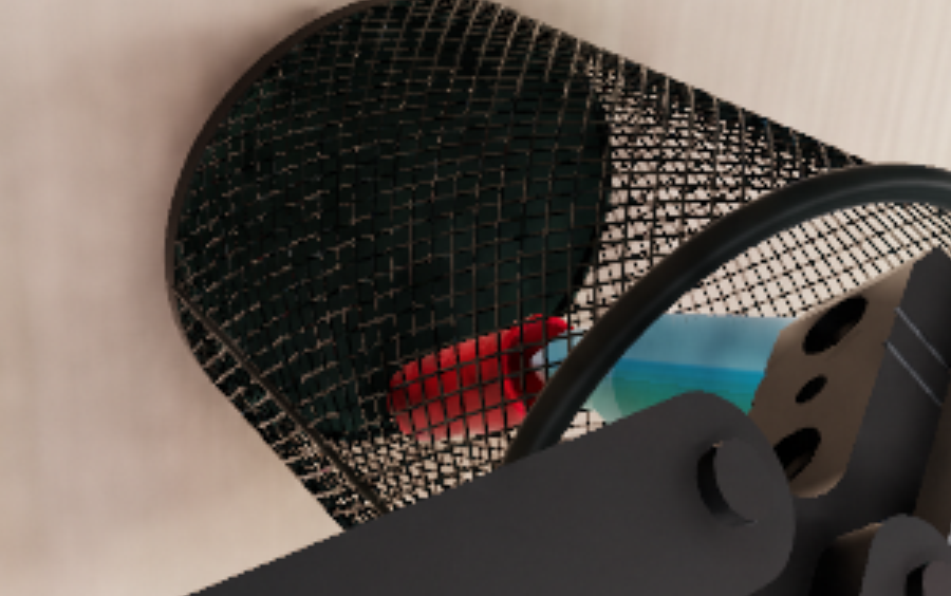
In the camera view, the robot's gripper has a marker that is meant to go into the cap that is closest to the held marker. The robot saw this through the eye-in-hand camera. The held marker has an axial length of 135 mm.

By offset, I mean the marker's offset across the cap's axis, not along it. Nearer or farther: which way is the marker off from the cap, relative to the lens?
Nearer
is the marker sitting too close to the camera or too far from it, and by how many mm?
too close to the camera, 3.3 mm
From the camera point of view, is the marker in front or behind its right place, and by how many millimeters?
In front, 3.3 mm
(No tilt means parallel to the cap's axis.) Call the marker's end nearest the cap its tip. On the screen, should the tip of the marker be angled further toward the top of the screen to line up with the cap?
No
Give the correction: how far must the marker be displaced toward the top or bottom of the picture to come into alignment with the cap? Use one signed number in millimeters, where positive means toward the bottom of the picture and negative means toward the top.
+1.1 mm
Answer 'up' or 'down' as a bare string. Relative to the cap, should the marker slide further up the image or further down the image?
down
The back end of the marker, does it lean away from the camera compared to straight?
No
